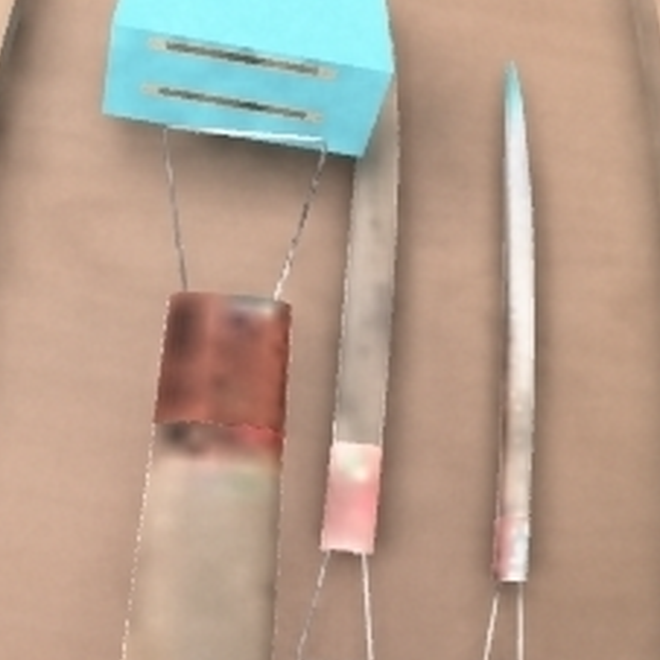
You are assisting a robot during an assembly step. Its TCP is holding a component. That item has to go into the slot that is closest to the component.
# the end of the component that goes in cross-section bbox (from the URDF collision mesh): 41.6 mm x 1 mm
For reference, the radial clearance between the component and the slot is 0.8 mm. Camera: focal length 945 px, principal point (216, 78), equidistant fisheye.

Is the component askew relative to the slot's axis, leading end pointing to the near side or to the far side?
near side

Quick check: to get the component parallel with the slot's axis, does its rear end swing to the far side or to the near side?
near side

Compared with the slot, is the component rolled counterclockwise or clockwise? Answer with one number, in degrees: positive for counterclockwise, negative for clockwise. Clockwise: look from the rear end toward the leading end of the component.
+7

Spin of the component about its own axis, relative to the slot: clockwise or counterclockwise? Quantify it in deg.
7° counterclockwise

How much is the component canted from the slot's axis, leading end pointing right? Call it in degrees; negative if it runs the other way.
0

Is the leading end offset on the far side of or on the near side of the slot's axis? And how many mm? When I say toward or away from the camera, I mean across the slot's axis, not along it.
0 mm

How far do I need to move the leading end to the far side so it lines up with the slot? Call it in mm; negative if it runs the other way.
0
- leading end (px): (245, 131)
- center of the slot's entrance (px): (243, 58)
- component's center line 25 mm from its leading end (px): (238, 214)
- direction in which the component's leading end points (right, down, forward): [0.09, -0.75, 0.66]
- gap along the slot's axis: 30 mm
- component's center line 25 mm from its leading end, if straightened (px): (240, 204)
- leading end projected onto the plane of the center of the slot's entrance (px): (251, 57)
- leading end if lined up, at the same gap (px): (236, 132)
